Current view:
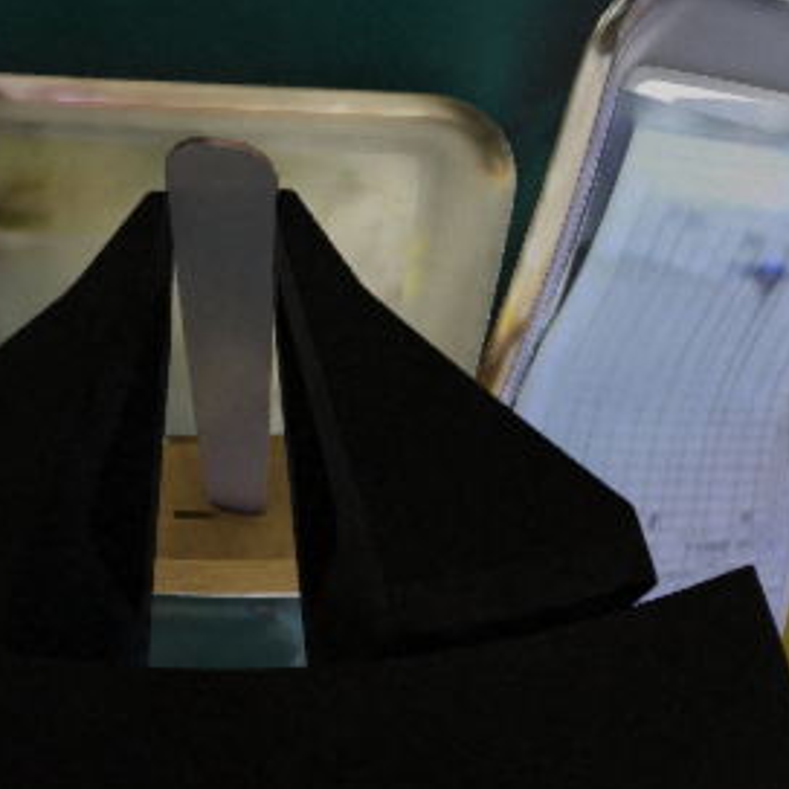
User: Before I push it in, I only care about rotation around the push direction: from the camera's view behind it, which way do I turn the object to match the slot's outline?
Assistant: Counterclockwise

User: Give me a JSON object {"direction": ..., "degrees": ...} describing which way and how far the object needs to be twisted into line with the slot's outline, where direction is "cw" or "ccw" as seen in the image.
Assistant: {"direction": "ccw", "degrees": 12}

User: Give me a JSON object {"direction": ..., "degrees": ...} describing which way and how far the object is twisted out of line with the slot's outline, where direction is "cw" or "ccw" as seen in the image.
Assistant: {"direction": "cw", "degrees": 12}

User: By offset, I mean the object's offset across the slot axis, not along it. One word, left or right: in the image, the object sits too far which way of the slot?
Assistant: right

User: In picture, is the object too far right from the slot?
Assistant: Yes

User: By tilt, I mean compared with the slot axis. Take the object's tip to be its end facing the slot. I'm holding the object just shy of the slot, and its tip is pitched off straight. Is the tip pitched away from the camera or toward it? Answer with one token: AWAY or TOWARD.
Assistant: AWAY

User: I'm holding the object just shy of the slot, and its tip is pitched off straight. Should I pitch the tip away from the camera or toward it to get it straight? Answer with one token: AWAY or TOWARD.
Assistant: TOWARD

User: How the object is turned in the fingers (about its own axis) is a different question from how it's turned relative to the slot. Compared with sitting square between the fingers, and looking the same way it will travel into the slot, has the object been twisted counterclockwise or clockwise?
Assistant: clockwise

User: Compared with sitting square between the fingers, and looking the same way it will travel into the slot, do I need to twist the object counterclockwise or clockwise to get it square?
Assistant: counterclockwise

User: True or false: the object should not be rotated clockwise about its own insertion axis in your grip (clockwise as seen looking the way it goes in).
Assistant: True
